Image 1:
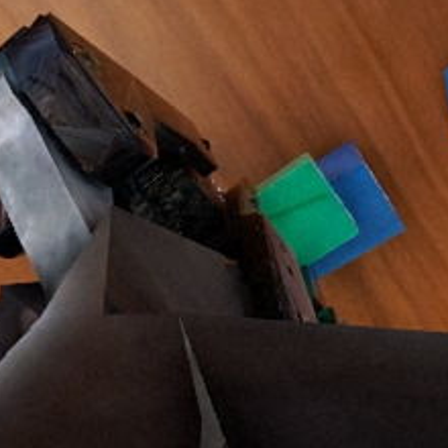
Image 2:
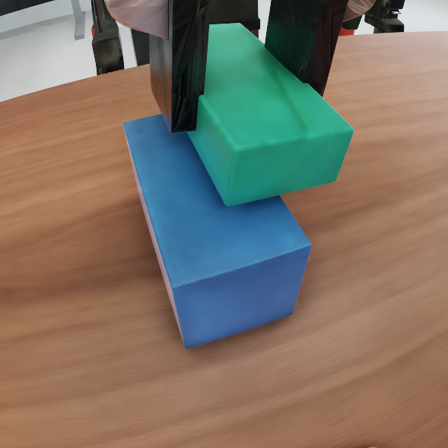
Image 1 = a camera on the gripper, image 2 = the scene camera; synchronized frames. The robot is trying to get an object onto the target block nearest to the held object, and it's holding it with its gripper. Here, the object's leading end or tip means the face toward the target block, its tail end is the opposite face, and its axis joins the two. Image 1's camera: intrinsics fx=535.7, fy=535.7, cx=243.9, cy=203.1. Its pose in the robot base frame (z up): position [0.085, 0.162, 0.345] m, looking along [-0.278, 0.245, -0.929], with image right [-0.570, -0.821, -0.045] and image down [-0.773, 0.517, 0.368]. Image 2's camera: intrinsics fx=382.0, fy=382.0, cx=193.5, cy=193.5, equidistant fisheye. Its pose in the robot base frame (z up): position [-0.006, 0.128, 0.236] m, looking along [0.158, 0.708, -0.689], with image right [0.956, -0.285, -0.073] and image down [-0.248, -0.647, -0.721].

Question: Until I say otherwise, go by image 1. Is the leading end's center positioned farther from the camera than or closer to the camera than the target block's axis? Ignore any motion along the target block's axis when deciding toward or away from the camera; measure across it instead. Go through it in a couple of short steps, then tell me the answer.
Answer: Image 1: leading end at x=255, y=235, target block at x=309, y=241
Image 2: leading end at x=232, y=117, target block at x=199, y=170
Let g be the gap along the axis, d the offset away from image 1's camera, and s the offset to the right in image 1
s ≈ -18.0 mm
In image 1 it looks -4.5 mm out along the axis: 0.44 g + 0.89 d + 0.1 s = -4.5
In image 2 it looks 13.4 mm out along the axis: 0.76 g + 0.18 d - 0.62 s = 13.4
Solving: g = 4.2 mm, d = -5.1 mm
Final answer: Closer

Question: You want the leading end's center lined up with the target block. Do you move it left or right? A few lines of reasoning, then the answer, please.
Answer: Leading end at x=255, y=235, target block at x=309, y=241
Gap along the axis ≈ 4.2 mm
Pushed straight on, it lands at x=255, y=230
Its miss has a component of 52.5 px left
Scale that way ≈ 2.91 px/mm
Offset = 52.5 / 2.91 = 18.0 mm
Final answer: Right

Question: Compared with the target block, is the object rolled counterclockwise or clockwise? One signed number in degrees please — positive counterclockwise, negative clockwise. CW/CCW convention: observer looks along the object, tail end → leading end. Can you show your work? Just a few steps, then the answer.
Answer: Across its leading end, its midline runs from x=185, y=282 to x=330, y=185
Matched to the target block, that would run from x=183, y=281 to x=331, y=187
So it's rolled about 1° counterclockwise
Final answer: 1

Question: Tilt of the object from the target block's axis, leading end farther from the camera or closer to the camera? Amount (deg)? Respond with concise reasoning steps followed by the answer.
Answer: Leading end at x=255, y=235
10 mm back along its center line: x=254, y=245
If it were straight, that would be at x=254, y=248
The difference has a component of 3.0 px closer to the camera
At about 2.83 px/mm, that's 3.0 / 2.83 = 1.1 mm
Its tail end leans asin(1.1 / 10) = 6° that way, so its leading end points farther from the camera
Final answer: Farther, 6°

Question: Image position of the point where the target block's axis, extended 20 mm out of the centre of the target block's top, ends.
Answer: x=313, y=269

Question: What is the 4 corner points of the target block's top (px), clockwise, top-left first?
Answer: x=213, y=252, x=363, y=160, x=407, y=230, x=261, y=312

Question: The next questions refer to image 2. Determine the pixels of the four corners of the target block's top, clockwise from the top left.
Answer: x=121, y=121, x=216, y=100, x=315, y=245, x=170, y=290

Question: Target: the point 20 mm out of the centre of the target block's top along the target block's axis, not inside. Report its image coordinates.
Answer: x=192, y=97

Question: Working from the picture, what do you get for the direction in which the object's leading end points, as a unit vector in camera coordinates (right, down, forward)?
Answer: [-0.03, 0.70, 0.71]

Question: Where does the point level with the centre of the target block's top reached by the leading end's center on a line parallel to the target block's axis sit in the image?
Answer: x=232, y=130
